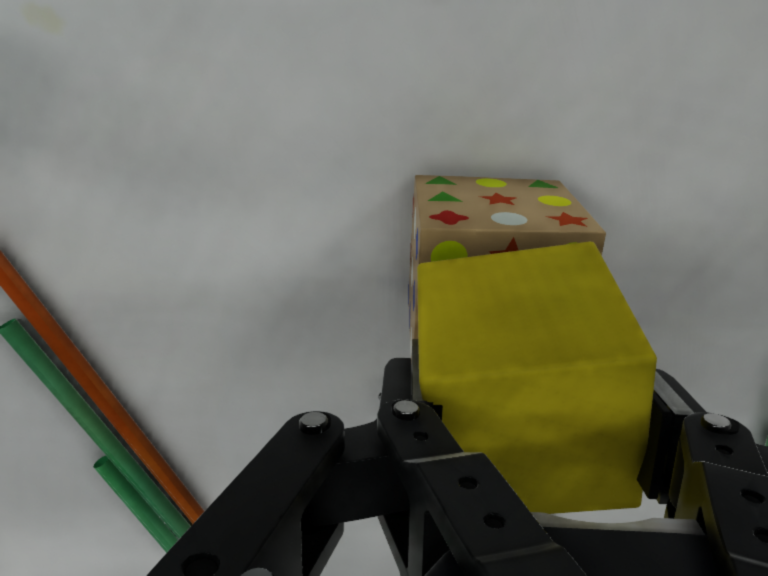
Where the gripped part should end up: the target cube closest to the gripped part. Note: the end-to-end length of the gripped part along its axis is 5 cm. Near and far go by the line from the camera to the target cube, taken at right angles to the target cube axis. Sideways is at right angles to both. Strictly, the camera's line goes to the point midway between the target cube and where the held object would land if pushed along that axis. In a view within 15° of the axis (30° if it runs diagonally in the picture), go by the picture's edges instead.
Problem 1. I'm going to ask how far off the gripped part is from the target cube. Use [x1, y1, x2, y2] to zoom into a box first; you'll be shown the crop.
[360, 120, 700, 460]
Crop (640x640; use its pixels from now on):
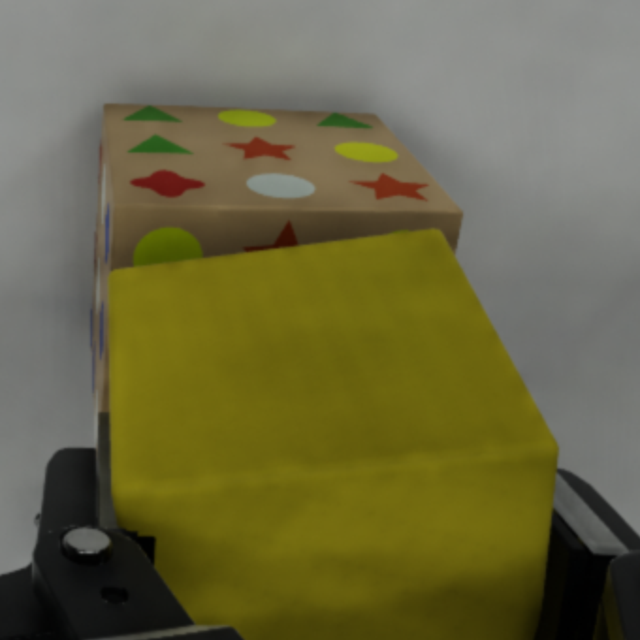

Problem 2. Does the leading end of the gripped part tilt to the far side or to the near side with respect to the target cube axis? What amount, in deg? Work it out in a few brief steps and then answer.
If it were straight, the gripped part would be seen about 33° from end-on
It's seen about 37° from end-on
Its tail end leans 37 - 33 = 4° to the far side, so its leading end points to the near side
=> near side, 4°

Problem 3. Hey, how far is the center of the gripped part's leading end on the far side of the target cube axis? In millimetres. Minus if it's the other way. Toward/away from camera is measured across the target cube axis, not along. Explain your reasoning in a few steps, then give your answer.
Leading end at (279, 378), target cube at (271, 362)
Gap along the axis ≈ 3.7 mm
Pushed straight on, it lands at (275, 366)
Its miss has a component of 5.4 px to the far side
Scale that way ≈ 5.22 px/mm
Offset = 5.4 / 5.22 = 1.0 mm
=> 1.0

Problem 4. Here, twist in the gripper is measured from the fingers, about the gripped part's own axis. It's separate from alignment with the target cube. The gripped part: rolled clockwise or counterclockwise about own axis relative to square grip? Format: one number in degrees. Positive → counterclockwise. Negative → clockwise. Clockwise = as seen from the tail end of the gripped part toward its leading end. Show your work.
Across its leading end, its midline runs from (127, 395) to (437, 360)
Square in the fingers, that would run from (125, 373) to (434, 383)
So it's rolled about 10° counterclockwise
=> 10

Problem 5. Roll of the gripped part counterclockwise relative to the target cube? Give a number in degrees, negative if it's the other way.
11

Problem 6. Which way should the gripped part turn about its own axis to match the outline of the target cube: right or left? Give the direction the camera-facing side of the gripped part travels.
right

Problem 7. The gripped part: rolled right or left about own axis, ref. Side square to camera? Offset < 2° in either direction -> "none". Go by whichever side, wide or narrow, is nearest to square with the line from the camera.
right

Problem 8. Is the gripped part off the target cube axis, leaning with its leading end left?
no

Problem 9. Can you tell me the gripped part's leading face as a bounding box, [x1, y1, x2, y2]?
[105, 223, 441, 507]

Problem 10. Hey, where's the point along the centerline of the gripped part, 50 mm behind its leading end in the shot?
(336, 619)

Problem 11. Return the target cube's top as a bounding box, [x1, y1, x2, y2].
[98, 205, 470, 499]

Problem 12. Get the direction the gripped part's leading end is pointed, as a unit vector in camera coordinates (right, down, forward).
[0.04, -0.55, 0.84]

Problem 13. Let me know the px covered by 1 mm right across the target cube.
6.2

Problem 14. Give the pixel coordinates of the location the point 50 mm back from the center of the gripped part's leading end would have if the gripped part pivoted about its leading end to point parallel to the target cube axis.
(354, 590)
